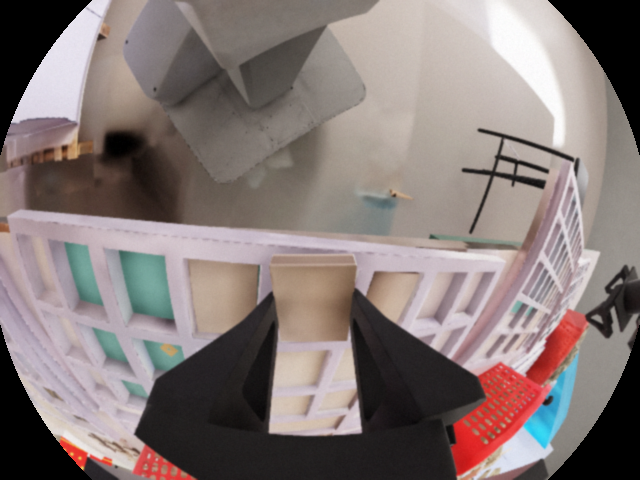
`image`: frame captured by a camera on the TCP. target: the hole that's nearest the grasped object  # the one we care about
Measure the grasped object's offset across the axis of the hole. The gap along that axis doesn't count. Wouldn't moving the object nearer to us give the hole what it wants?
No
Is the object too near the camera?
Yes
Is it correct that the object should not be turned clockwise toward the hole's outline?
No
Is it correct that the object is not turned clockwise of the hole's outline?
Yes
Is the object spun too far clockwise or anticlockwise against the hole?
anticlockwise
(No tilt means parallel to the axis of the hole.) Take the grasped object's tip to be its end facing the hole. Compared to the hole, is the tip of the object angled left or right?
Right.
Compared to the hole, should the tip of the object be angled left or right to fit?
Left.
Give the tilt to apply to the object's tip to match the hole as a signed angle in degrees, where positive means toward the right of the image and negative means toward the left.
-13°
